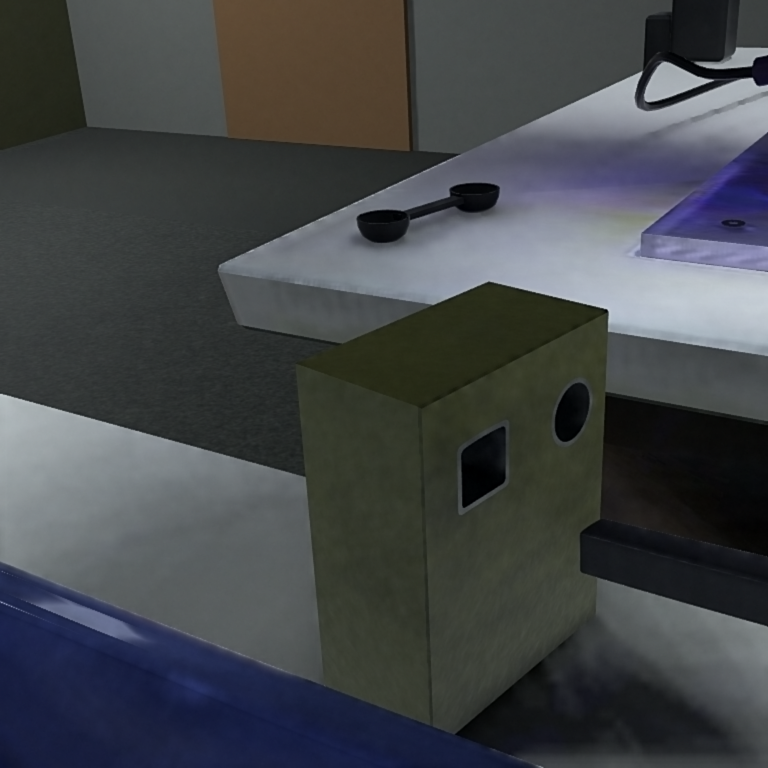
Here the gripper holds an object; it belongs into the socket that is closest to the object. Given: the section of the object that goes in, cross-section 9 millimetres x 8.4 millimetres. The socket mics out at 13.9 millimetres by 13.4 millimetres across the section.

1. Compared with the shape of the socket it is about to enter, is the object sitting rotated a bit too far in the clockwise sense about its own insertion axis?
Yes

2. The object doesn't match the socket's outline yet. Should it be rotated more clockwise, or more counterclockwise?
It should be rotated more counterclockwise.

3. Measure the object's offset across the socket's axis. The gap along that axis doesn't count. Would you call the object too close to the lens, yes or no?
No

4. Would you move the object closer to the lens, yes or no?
Yes

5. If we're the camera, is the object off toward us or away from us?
away from us

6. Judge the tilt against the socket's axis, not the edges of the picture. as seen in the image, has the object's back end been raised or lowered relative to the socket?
it's been raised.

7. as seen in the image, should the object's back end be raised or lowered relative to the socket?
it should be lowered.

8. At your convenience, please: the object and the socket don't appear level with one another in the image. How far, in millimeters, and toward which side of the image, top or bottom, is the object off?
Toward the bottom, 6.5 mm

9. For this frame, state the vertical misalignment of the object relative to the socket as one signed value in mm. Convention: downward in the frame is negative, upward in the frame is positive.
-6.5 mm
